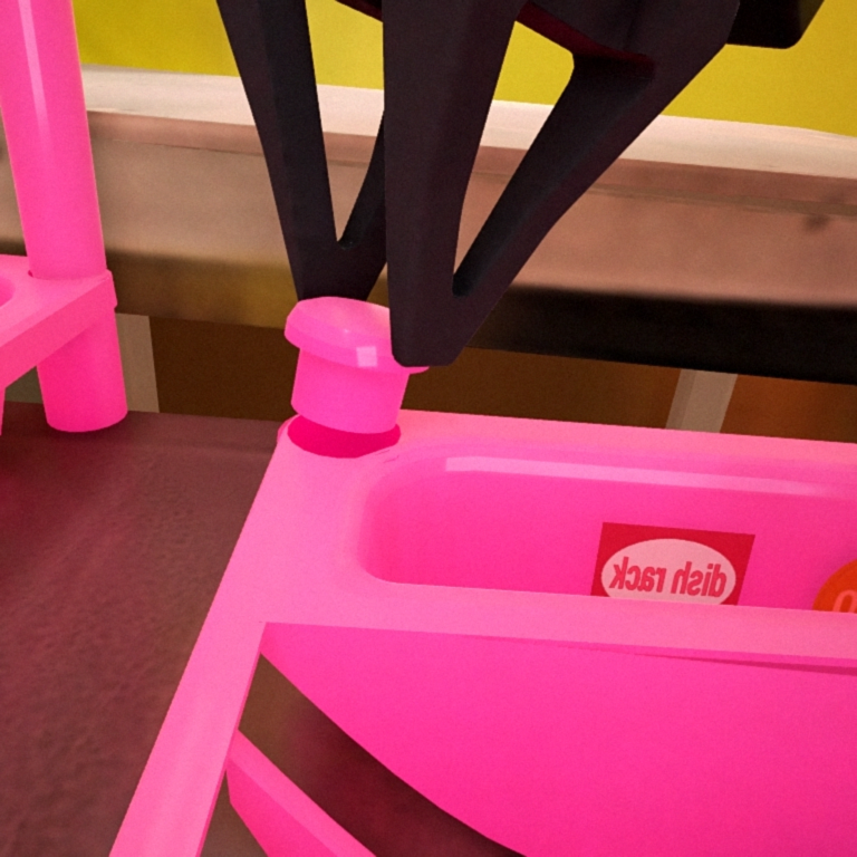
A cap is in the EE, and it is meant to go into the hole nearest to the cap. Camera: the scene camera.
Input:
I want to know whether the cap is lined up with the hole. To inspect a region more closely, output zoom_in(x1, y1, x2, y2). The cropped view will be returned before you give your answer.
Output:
zoom_in(210, 270, 440, 500)
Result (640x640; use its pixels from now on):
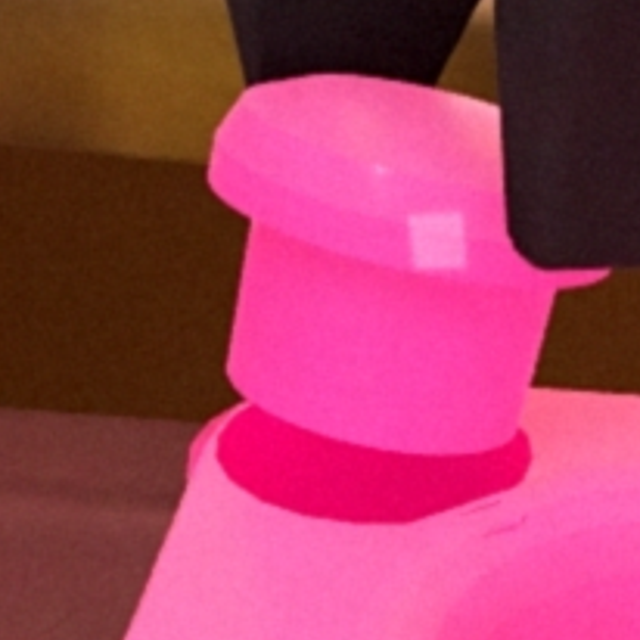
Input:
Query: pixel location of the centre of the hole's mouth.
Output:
(375, 448)
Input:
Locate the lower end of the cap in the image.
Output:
(374, 394)
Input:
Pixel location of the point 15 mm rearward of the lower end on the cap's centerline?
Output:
(416, 203)
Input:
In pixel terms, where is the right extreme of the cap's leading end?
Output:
(517, 422)
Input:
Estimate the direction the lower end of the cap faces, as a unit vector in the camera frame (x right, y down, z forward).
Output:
[-0.24, 0.91, 0.33]
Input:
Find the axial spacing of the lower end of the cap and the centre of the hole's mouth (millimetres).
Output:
4.6
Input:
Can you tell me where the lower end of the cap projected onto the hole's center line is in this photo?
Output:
(377, 394)
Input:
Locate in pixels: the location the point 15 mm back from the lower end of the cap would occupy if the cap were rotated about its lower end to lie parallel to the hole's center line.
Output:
(379, 206)
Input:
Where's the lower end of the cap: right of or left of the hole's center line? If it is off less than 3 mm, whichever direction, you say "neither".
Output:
neither
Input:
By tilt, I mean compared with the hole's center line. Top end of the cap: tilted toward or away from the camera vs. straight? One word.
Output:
away
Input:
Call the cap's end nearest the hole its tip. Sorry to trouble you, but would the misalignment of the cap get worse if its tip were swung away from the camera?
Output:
No
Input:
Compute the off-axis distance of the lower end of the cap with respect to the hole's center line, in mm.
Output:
0.2
